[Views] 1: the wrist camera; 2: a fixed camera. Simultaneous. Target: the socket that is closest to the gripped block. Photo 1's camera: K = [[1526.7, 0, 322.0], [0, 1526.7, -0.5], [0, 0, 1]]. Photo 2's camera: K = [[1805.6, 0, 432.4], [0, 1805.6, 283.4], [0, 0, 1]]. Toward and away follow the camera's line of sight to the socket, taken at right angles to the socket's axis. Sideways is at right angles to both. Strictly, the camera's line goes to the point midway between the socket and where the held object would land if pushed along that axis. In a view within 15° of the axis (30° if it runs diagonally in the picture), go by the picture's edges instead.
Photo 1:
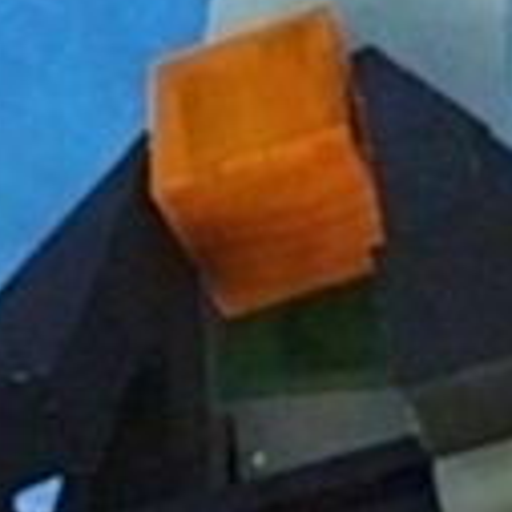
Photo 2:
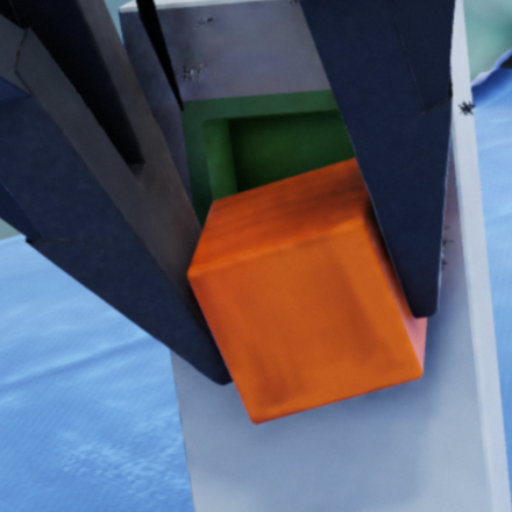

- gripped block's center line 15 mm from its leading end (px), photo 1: (270, 145)
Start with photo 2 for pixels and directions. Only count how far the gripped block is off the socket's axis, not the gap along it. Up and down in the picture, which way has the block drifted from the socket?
Down
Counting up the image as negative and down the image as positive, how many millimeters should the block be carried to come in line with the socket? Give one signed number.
-6.5 mm
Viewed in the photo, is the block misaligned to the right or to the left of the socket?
Right
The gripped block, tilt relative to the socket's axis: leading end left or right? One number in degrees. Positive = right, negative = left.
-5
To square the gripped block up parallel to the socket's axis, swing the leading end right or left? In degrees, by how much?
5 degrees right
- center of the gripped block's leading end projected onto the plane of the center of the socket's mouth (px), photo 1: (319, 238)
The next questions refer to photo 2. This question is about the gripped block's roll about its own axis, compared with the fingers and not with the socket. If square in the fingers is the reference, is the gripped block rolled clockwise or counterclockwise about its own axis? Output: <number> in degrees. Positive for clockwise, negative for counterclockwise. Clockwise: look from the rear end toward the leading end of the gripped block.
-1
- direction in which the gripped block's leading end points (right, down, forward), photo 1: [0.33, 0.74, 0.59]
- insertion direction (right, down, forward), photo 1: [0.27, 0.63, 0.72]
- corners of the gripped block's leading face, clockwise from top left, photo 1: (218, 185), (387, 130), (412, 261), (226, 320)
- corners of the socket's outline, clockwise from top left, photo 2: (201, 119), (376, 106), (395, 277), (224, 288)
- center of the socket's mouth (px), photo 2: (299, 199)
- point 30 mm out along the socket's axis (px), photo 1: (274, 153)
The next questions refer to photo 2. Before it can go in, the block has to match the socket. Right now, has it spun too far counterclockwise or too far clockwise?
counterclockwise
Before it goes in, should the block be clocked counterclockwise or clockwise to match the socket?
clockwise
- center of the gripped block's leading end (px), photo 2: (321, 250)
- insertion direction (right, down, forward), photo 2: [0.13, -0.29, 0.95]
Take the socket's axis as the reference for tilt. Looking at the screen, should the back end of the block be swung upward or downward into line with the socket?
upward
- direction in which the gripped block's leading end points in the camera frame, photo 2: [0.03, -0.44, 0.90]
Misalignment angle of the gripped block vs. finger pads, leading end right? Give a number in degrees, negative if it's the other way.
0
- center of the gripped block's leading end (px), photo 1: (310, 221)
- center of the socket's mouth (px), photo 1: (340, 280)
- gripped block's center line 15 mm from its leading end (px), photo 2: (312, 295)
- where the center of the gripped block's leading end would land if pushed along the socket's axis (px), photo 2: (326, 242)
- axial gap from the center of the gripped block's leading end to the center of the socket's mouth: 4.3 mm
